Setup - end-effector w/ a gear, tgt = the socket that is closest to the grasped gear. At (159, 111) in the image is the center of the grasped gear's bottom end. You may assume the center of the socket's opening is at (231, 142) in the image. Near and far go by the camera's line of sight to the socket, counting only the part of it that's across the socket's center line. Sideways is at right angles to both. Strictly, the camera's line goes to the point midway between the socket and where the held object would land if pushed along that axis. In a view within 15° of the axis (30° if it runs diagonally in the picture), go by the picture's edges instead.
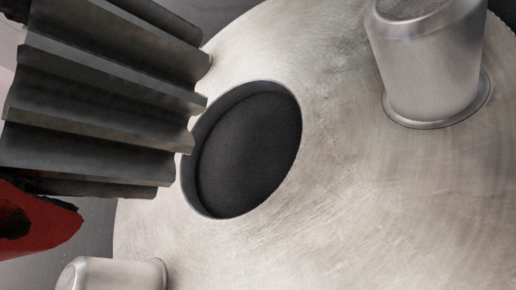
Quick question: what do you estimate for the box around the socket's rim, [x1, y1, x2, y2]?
[180, 79, 301, 218]

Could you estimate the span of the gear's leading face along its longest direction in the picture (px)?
180

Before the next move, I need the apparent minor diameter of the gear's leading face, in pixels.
71

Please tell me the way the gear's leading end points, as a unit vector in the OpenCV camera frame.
[0.74, 0.18, 0.64]

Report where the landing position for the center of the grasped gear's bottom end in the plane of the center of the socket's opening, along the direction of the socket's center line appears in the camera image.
(233, 156)

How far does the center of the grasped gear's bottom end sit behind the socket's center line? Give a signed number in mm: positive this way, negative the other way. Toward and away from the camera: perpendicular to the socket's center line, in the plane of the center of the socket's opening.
-4.8

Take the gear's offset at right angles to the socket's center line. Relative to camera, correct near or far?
Far

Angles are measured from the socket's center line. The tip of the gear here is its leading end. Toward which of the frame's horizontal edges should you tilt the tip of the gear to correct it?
Toward the bottom edge
